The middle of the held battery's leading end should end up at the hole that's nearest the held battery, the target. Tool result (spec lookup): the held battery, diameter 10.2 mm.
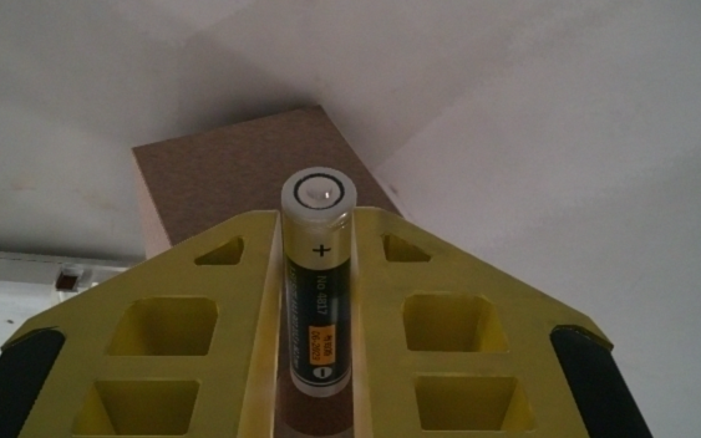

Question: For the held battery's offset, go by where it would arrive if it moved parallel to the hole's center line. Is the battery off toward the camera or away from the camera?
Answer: away from the camera
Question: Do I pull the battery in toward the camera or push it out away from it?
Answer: Pull it in toward the camera, 2.0 mm.
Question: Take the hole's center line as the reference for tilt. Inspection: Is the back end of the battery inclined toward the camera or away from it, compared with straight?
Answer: The back end is inclined 4° toward the camera.
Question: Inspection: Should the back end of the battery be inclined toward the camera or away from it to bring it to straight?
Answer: The back end should be inclined 4° away from the camera.
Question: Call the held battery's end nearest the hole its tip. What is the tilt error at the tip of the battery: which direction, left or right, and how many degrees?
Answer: Right, 2°
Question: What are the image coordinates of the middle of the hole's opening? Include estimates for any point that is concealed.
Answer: (320, 394)
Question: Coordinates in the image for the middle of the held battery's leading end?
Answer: (320, 372)
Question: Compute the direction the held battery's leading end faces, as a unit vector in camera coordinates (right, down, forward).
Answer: [-0.01, 0.75, 0.66]
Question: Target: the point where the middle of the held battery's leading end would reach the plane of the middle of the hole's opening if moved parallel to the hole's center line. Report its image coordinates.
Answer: (320, 385)
